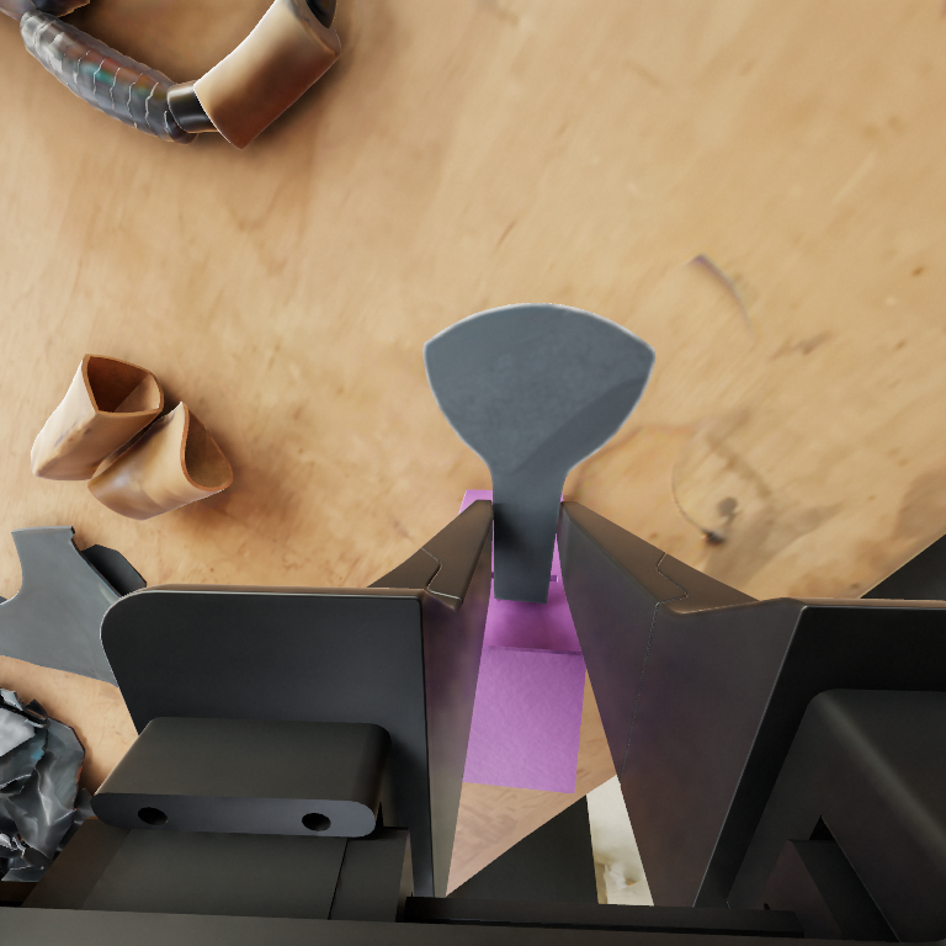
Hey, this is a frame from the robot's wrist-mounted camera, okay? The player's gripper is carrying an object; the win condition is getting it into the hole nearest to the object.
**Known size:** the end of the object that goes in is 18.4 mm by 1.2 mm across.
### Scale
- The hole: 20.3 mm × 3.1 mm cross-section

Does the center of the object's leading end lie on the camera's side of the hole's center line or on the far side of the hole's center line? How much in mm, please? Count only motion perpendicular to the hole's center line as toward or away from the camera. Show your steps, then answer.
Leading end at (520, 600), hole at (521, 576)
Gap along the axis ≈ 0.7 mm
Pushed straight in, it lands at (520, 602)
Its miss has a component of 25.9 px towards the camera
Scale that way ≈ 2.25 px/mm
Offset = 25.9 / 2.25 = 11.5 mm
Answer: 11.5 mm to the camera's side
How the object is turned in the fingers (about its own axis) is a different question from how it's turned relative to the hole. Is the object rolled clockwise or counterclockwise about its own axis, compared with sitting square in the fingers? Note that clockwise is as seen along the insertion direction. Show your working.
Across its leading end, its midline runs from (494, 597) to (546, 603)
Square in the fingers, that would run from (494, 599) to (546, 600)
So it's rolled about 8° clockwise
Answer: clockwise
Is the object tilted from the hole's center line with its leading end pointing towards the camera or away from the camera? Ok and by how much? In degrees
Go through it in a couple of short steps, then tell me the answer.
Leading end at (520, 600)
50 mm back along its center line: (531, 414)
If it were straight, that would be at (523, 415)
The difference has a component of 0.8 px away from the camera
At about 1.2 px/mm, that's 0.8 / 1.2 = 0.7 mm
Its back end leans asin(0.7 / 50) = 1° that way, so its leading end points towards the camera
Answer: 1° towards
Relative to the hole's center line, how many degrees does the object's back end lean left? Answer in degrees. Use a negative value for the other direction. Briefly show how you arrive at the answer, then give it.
Leading end at (520, 600)
50 mm back along its center line: (531, 414)
If it were straight, that would be at (523, 415)
The difference has a component of 7.7 px right
At about 4.56 px/mm, that's 7.7 / 4.56 = 1.7 mm
Its back end leans asin(1.7 / 50) = 2° that way, so its leading end points left
Answer: -2
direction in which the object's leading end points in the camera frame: [-0.01, 0.93, 0.37]
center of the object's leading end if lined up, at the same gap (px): (521, 574)
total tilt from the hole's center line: 2°
